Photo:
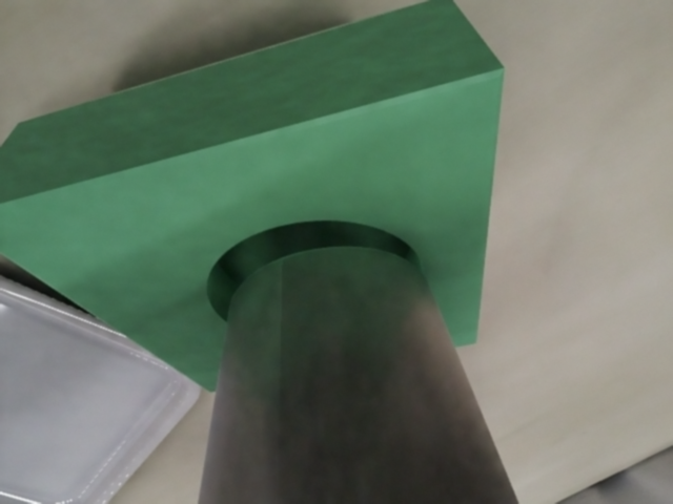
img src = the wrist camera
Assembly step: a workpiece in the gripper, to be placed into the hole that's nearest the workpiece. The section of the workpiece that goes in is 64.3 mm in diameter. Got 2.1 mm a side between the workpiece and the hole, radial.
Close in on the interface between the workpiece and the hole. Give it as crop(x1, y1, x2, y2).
crop(180, 114, 570, 504)
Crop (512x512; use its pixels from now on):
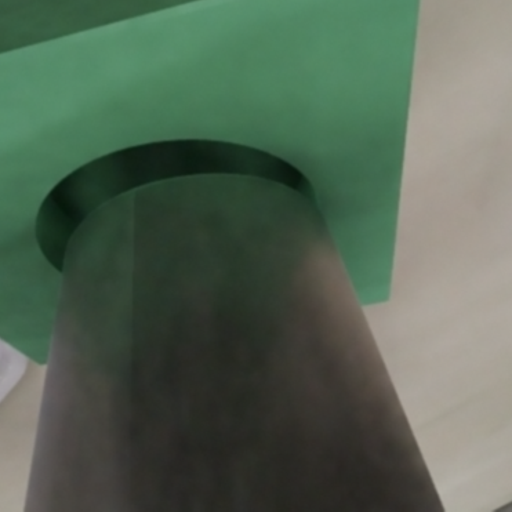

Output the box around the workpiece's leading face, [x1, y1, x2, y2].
[69, 169, 320, 298]

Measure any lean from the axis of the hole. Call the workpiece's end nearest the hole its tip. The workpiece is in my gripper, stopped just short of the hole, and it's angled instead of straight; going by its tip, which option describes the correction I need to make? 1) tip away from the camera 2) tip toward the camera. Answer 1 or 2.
1

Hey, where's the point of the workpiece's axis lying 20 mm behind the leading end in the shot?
[207, 326]

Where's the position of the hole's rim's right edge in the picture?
[319, 224]

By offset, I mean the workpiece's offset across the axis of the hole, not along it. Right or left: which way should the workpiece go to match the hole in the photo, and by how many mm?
Left, 3.7 mm

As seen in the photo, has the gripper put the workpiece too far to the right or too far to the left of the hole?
It has put it too far to the right.

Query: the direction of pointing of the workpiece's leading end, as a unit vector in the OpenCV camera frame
[-0.11, -0.80, 0.59]

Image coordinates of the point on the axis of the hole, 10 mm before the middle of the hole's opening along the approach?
[184, 273]

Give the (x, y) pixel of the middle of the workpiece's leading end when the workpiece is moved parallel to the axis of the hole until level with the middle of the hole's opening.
[196, 235]

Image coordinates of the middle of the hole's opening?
[181, 236]

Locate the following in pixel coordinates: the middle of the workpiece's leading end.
[197, 246]

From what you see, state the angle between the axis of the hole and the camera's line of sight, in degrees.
57 degrees
